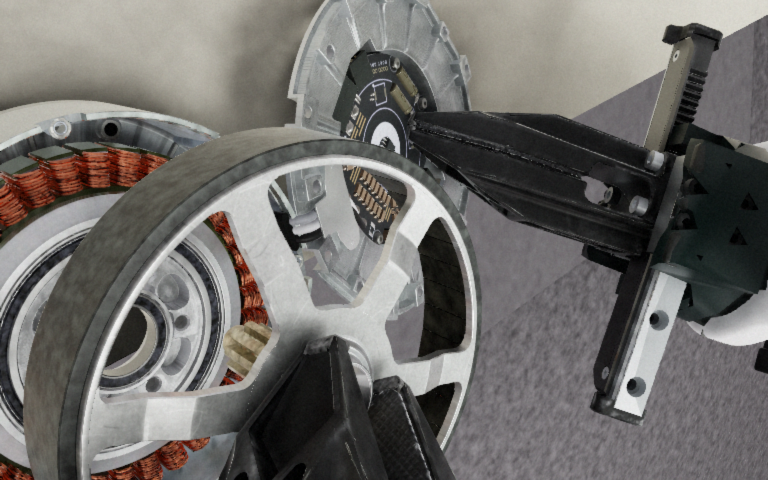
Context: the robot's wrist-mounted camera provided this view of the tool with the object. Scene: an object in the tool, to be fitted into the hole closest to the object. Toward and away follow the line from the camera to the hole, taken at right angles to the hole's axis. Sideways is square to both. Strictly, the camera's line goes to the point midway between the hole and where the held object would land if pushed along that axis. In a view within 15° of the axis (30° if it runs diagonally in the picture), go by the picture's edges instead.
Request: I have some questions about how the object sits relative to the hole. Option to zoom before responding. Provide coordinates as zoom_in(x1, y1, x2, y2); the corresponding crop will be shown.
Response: zoom_in(0, 160, 300, 460)
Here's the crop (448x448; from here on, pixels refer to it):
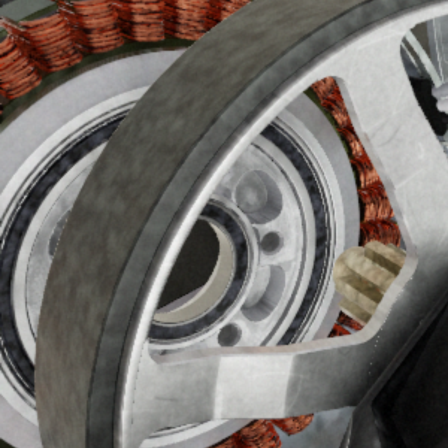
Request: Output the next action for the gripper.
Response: Move the object 12.2 mm down in the image and 6.5 mm toward the camera. Then guide it straight in.
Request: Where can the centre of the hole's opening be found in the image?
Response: [182, 270]
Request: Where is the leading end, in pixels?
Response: [352, 268]
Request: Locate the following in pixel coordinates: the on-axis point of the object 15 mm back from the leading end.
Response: [417, 309]
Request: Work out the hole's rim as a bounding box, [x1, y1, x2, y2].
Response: [128, 218, 232, 322]
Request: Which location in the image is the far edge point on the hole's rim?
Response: [221, 294]
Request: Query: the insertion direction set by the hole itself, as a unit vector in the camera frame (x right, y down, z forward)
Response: [-0.67, -0.21, 0.71]
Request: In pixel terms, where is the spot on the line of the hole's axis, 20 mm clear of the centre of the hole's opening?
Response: [250, 319]
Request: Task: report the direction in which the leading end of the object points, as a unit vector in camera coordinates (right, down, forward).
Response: [-0.66, -0.24, 0.71]
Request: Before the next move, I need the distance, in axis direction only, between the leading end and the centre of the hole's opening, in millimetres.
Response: 23.3 mm
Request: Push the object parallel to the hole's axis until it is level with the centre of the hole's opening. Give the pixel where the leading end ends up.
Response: [266, 219]
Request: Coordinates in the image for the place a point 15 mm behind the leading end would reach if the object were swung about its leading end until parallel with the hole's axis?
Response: [419, 306]
